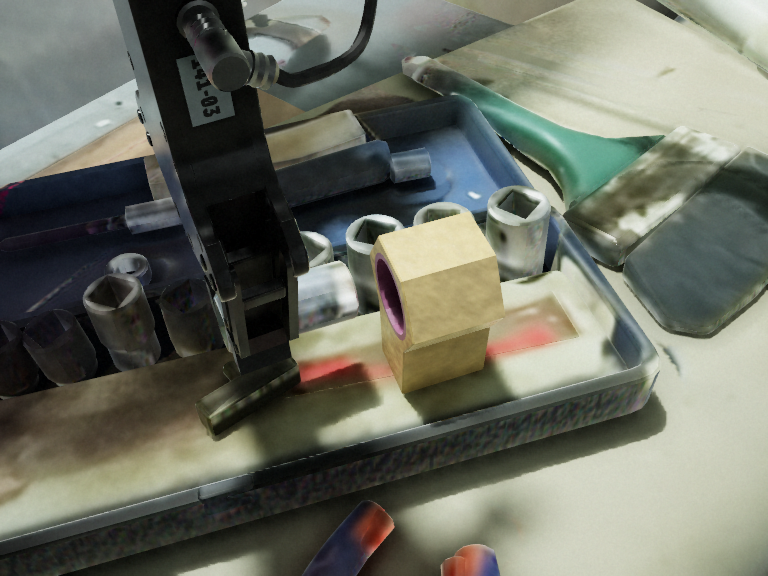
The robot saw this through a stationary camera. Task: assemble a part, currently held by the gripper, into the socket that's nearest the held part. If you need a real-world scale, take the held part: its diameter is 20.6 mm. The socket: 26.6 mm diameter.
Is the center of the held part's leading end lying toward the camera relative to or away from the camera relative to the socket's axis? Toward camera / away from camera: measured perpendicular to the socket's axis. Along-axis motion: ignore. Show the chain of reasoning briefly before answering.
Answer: Leading end at (348, 288), socket at (390, 296)
Gap along the axis ≈ 11.3 mm
Pushed straight in, it lands at (379, 280)
Its miss has a component of 6.0 px away from the camera
Scale that way ≈ 0.6 px/mm
Offset = 6.0 / 0.6 = 10.0 mm
Final answer: Away

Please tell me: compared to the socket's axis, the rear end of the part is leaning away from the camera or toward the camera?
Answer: Toward

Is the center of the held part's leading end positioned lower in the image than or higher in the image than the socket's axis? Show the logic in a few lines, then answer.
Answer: Leading end at (348, 288), socket at (390, 296)
Gap along the axis ≈ 11.3 mm
Pushed straight in, it lands at (379, 280)
Its miss has a component of 18.8 px up in the image
Scale that way ≈ 2.91 px/mm
Offset = 18.8 / 2.91 = 6.5 mm
Final answer: Higher

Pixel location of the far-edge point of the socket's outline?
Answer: (382, 298)

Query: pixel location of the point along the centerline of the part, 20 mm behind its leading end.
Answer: (293, 304)

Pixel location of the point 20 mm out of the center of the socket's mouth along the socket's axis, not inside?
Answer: (333, 312)

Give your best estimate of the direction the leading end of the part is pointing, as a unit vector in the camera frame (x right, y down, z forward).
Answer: [0.92, -0.26, 0.30]

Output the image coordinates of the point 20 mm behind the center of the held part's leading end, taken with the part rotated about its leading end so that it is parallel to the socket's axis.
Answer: (292, 304)

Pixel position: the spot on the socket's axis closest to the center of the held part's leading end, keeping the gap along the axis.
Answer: (358, 305)
